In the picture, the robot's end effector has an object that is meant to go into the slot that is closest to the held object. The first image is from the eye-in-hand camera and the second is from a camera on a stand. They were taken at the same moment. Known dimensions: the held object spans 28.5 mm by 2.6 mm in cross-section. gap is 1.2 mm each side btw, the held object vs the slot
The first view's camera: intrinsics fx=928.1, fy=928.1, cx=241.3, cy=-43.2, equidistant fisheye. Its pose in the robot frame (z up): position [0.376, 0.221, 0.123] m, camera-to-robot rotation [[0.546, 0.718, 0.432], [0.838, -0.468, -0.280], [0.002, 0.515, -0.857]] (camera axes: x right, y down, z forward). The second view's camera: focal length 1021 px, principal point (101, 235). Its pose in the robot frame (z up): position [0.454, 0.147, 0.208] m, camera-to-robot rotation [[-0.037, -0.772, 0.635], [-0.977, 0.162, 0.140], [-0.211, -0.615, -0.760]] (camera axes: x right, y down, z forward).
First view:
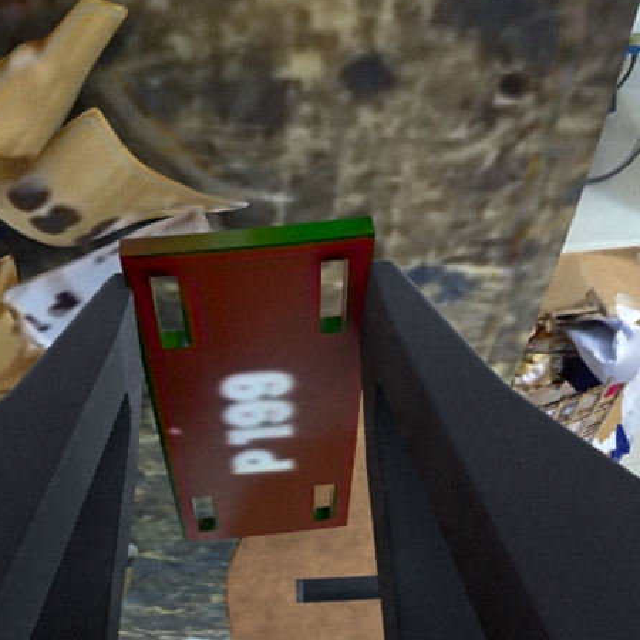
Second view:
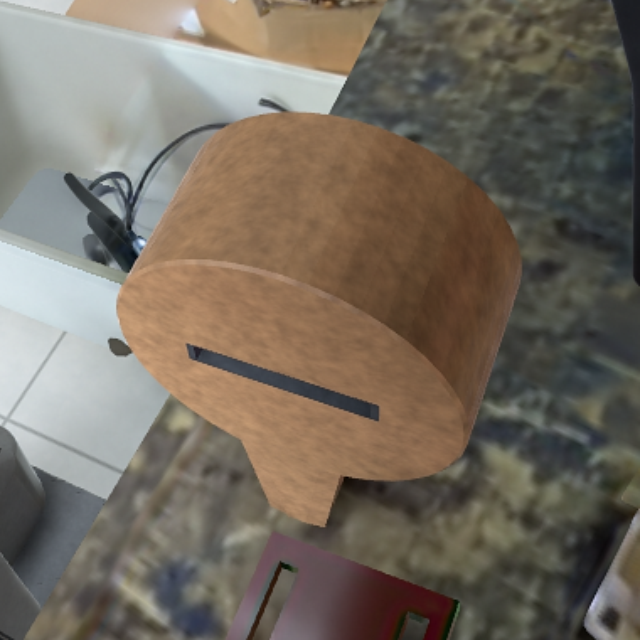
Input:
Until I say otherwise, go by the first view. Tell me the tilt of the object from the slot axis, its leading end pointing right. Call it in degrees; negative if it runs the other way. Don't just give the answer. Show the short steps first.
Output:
Leading end at (265, 528)
50 mm back along its center line: (255, 382)
If it were straight, that would be at (249, 383)
The difference has a component of 6.0 px right
At about 7.46 px/mm, that's 6.0 / 7.46 = 0.8 mm
Its back end leans asin(0.8 / 50) = 1° that way, so its leading end points left
Answer: -1
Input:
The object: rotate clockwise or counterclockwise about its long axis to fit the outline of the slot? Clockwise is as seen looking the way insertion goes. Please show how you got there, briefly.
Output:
Across its leading end, its midline runs from (183, 535) to (346, 519)
Matched to the slot, that would run from (183, 528) to (346, 526)
So it's rolled about 6° counterclockwise
Answer: Clockwise
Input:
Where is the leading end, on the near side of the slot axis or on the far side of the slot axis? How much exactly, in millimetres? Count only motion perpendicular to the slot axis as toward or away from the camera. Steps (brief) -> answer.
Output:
The first view: leading end at (265, 528), slot at (383, 586)
The second view: leading end at (362, 567), slot at (279, 381)
Let g be the gap along the axis, d the offset away from the first view's camera, and s the offset to the right in the first view
s ≈ -22.0 mm
In the first view it looks 7.1 mm out along the axis: 0.35 g + 0.93 d + 0.15 s = 7.1
In the second view it looks 20.0 mm out along the axis: 0.9 g + 0.44 d + 0.09 s = 20.0
Solving: g = 23.2 mm, d = 2.4 mm
Answer: 2.4 mm to the far side
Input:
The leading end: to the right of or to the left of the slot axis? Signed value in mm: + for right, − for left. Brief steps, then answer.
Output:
Leading end at (265, 528), slot at (383, 586)
Gap along the axis ≈ 23.1 mm
Pushed straight in, it lands at (270, 573)
Its miss has a component of 113.9 px left
Scale that way ≈ 5.18 px/mm
Offset = 113.9 / 5.18 = 22.0 mm
Answer: -22.0
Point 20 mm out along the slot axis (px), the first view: (390, 549)
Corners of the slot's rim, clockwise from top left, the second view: (192, 345), (370, 403), (370, 418), (196, 360)
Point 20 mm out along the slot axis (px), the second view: (232, 486)
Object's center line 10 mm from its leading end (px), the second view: (338, 630)
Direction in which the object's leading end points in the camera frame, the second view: [0.46, -0.75, 0.47]
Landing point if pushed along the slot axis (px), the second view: (409, 436)
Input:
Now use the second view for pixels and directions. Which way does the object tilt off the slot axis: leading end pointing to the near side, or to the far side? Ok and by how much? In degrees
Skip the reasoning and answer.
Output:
0 degrees
